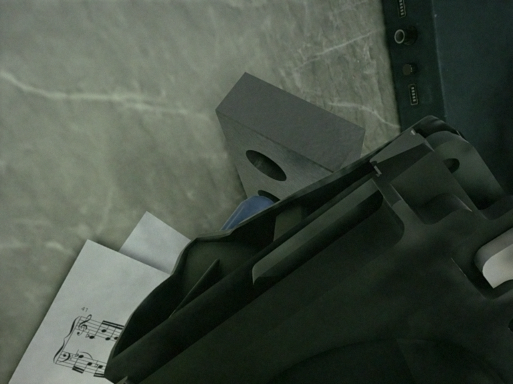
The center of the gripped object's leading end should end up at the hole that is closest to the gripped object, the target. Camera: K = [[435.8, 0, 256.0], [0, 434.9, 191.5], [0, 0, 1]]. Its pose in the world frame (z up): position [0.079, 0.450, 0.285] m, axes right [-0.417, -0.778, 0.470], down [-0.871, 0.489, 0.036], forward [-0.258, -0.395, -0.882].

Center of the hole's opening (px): (265, 165)
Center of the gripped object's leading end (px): (269, 203)
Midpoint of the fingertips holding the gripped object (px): (231, 254)
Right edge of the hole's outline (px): (286, 180)
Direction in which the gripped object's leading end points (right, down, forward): [0.58, -0.76, 0.30]
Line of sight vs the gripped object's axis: 73 deg
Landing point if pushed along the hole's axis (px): (286, 179)
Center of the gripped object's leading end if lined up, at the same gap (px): (248, 189)
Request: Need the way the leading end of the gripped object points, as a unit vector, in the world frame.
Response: [0.34, -0.94, -0.02]
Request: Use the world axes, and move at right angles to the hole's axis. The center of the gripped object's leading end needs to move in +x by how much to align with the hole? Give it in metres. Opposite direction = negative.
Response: 0.0091
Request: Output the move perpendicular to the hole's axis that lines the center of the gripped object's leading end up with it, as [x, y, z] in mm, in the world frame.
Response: [9.1, 3.8, -5.5]
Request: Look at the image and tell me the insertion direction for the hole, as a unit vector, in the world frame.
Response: [0.38, -0.92, 0.00]
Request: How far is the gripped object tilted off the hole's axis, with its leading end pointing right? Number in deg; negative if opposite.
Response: 2
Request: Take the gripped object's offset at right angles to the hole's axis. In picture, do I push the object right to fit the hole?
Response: No
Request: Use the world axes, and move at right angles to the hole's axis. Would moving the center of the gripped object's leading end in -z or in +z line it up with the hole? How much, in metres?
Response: -z, 0.0055 m
